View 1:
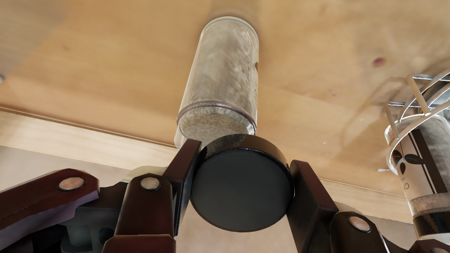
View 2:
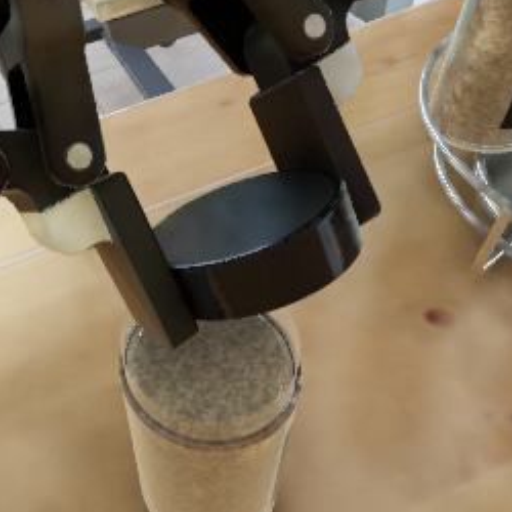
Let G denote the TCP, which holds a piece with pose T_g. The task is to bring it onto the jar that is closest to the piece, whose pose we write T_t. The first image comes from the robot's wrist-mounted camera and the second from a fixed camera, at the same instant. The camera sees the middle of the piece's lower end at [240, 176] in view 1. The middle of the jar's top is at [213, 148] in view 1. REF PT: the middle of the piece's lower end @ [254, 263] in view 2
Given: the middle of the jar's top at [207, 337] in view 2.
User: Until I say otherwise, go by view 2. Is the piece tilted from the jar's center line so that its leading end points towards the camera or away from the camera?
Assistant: Towards
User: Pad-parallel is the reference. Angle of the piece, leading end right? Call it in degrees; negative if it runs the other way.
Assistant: -1
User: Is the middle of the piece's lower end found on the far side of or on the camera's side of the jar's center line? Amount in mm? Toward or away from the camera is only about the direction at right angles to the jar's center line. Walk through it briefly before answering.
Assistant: View 2: leading end at [254, 263], jar at [207, 337]
View 1: leading end at [240, 176], jar at [213, 148]
Let g be the gap along the axis, d the offset away from view 2's camera, and s the offset to the right in view 2
s ≈ 9.2 mm
In view 2 it looks 16.8 mm out along the axis: 0.53 g + 0.84 d - 0.05 s = 16.8
In view 1 it looks 11.1 mm out along the axis: 0.88 g - 0.36 d + 0.31 s = 11.1
Solving: g = 14.1 mm, d = 11.6 mm
Answer: Far side, 11.6 mm
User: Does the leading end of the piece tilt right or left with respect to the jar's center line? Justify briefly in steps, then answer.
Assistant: Leading end at [254, 263]
10 mm back along its center line: [239, 223]
If it were straight, that would be at [257, 232]
The difference has a component of 18.4 px left
At about 4.91 px/mm, that's 18.4 / 4.91 = 3.7 mm
Its back end leans asin(3.7 / 10) = 22° that way, so its leading end points right
Answer: Right
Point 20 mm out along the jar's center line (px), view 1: [207, 186]
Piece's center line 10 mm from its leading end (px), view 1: [240, 190]
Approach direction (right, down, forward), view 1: [0.11, -0.82, 0.56]
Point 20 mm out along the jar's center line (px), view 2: [208, 284]
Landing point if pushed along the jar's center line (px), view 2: [250, 300]
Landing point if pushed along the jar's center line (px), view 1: [242, 150]
